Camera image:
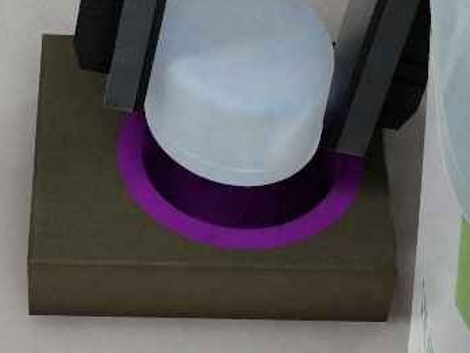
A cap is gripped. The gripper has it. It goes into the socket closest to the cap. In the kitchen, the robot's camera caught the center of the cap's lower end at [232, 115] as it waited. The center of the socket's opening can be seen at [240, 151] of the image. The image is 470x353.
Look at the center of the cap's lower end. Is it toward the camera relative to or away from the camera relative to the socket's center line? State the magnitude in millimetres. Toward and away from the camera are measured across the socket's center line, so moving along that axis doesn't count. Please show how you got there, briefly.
Leading end at [232, 115], socket at [240, 151]
Gap along the axis ≈ 5.3 mm
Pushed straight in, it lands at [230, 135]
Its miss has a component of 15.4 px away from the camera
Scale that way ≈ 4.24 px/mm
Offset = 15.4 / 4.24 = 3.6 mm
=> 3.6 mm away
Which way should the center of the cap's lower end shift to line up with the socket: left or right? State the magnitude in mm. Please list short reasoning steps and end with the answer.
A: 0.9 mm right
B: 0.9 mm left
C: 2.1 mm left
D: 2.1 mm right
Leading end at [232, 115], socket at [240, 151]
Gap along the axis ≈ 5.3 mm
Pushed straight in, it lands at [230, 135]
Its miss has a component of 11.5 px left
Scale that way ≈ 5.57 px/mm
Offset = 11.5 / 5.57 = 2.1 mm
=> D
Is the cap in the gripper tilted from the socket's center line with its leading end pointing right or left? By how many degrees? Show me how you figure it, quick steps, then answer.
Leading end at [232, 115]
20 mm back along its center line: [256, 40]
If it were straight, that would be at [240, 38]
The difference has a component of 16.1 px right
At about 5.89 px/mm, that's 16.1 / 5.89 = 2.7 mm
Its rear end leans asin(2.7 / 20) = 8° that way, so its leading end points left
=> 8° left
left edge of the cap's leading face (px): [144, 98]
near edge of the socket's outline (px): [232, 230]
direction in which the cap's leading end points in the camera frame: [-0.20, 0.64, 0.74]
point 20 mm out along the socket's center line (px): [248, 76]
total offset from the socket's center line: 4.2 mm
